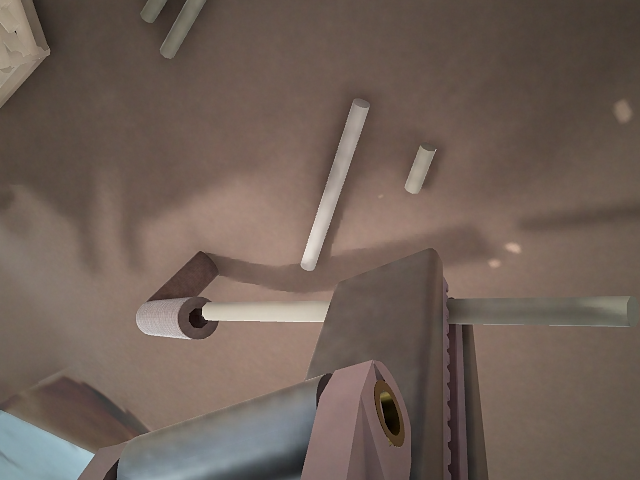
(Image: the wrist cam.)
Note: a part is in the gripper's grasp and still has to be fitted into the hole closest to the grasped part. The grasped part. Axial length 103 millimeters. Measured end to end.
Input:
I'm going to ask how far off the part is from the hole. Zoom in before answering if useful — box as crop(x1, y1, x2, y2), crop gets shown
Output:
crop(150, 250, 270, 370)
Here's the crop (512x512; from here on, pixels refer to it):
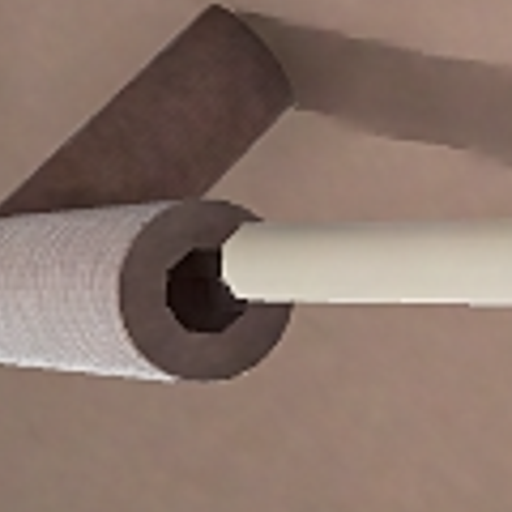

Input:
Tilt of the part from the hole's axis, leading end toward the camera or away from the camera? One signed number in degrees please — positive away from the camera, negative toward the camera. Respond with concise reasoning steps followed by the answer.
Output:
Leading end at (253, 262)
20 mm back along its center line: (475, 262)
If it were straight, that would be at (363, 259)
The difference has a component of 118.9 px away from the camera
At about 18.21 px/mm, that's 118.9 / 18.21 = 6.5 mm
Its back end leans asin(6.5 / 20) = 19° that way, so its leading end points toward the camera
So: -19

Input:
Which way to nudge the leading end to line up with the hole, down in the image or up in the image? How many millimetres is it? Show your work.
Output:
Leading end at (253, 262), hole at (207, 290)
Gap along the axis ≈ 9.5 mm
Pushed straight in, it lands at (208, 263)
Its miss has a component of 27.7 px up in the image
Scale that way ≈ 16.75 px/mm
Offset = 27.7 / 16.75 = 1.7 mm
So: Down, 1.7 mm

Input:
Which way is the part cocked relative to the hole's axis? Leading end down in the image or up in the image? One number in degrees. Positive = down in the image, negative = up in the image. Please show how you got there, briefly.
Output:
Leading end at (253, 262)
20 mm back along its center line: (475, 262)
If it were straight, that would be at (363, 259)
The difference has a component of 3.5 px down in the image
At about 19.3 px/mm, that's 3.5 / 19.3 = 0.2 mm
Its back end leans asin(0.2 / 20) = 1° that way, so its leading end points up in the image
So: -1

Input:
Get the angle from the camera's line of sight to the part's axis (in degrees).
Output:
35°

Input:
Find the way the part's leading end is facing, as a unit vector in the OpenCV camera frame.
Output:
[-0.69, 0.07, 0.72]
